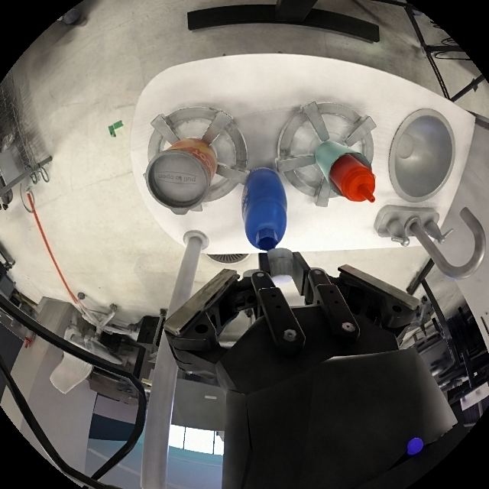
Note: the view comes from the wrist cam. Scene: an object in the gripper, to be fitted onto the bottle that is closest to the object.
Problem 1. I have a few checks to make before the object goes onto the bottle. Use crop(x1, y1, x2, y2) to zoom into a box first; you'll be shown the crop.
crop(230, 210, 330, 310)
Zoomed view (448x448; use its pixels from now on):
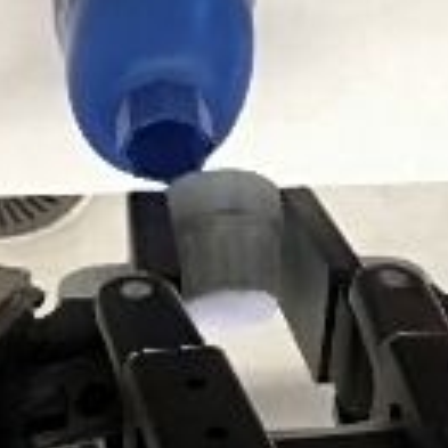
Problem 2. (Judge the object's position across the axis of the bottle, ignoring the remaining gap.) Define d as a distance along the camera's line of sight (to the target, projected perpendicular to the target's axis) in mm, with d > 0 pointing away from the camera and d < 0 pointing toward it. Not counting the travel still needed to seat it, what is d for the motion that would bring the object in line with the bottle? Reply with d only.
-2.5
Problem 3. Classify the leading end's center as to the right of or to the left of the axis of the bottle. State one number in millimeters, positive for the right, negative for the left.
+9.1
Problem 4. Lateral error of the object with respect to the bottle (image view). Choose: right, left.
Right
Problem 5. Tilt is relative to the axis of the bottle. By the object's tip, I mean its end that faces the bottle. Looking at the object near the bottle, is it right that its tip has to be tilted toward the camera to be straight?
No
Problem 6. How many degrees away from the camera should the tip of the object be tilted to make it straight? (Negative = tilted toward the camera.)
14.6°
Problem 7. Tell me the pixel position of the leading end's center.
(217, 201)
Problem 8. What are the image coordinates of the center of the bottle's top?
(166, 149)
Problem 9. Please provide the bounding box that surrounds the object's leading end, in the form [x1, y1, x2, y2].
[154, 166, 280, 232]
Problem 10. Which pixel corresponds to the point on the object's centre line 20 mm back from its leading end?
(227, 295)
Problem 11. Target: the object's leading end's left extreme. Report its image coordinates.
(154, 207)
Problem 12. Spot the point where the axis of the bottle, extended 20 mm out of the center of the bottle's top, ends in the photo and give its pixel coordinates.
(171, 220)
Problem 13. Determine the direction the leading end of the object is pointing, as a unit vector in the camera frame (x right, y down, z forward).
[-0.01, -0.83, 0.56]
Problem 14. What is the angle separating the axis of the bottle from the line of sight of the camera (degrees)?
41.3°
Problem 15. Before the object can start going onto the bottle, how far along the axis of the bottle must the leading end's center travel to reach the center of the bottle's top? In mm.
13.9 mm
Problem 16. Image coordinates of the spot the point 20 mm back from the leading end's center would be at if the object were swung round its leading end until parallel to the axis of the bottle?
(227, 280)
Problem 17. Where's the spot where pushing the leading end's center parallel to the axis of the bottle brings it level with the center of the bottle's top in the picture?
(211, 154)
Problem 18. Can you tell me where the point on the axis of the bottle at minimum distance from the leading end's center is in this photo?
(169, 197)
